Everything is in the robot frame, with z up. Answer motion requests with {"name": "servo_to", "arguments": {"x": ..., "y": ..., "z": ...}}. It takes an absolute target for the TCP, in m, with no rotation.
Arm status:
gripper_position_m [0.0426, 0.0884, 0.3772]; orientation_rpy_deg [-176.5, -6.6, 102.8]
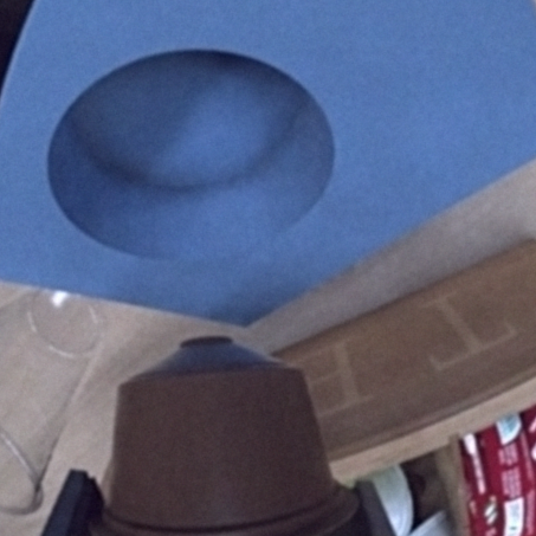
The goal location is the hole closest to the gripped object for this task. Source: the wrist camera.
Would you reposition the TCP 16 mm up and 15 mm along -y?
{"name": "servo_to", "arguments": {"x": 0.0426, "y": 0.0734, "z": 0.3932}}
